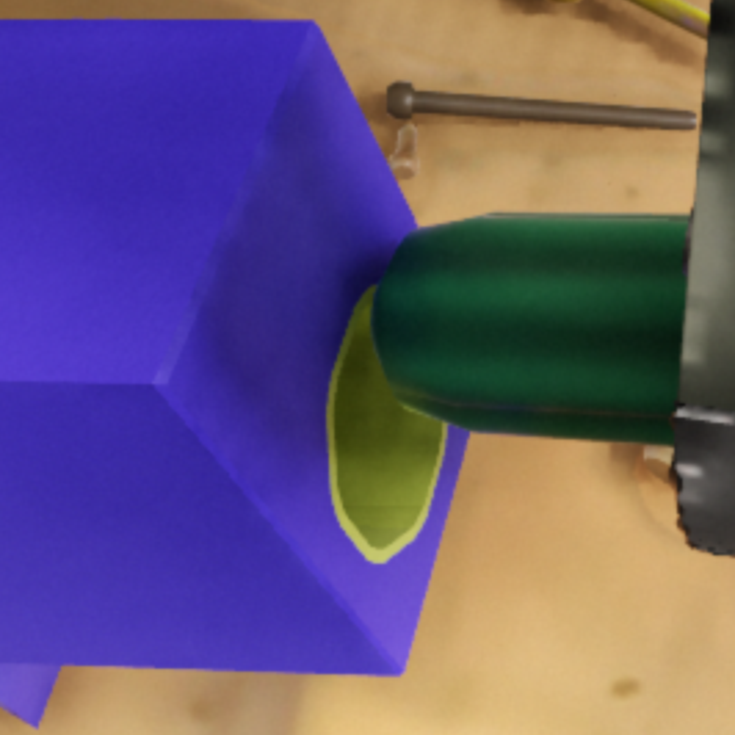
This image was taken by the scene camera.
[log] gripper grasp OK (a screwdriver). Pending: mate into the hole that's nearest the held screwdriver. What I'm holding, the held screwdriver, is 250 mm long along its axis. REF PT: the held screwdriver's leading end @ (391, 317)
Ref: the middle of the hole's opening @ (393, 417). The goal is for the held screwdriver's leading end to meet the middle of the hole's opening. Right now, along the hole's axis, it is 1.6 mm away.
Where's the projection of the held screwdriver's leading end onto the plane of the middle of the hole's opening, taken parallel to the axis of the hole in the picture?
(376, 317)

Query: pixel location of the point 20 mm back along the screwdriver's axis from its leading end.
(582, 325)

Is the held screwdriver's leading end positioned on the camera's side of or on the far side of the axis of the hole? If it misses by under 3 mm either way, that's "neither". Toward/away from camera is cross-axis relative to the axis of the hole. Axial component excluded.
Camera's side

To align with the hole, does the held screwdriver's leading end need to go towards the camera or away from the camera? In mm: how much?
Away, 5.0 mm

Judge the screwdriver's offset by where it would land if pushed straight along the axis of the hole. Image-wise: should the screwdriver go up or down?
Down

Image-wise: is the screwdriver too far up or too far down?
Too far up

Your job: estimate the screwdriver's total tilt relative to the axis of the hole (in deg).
1°
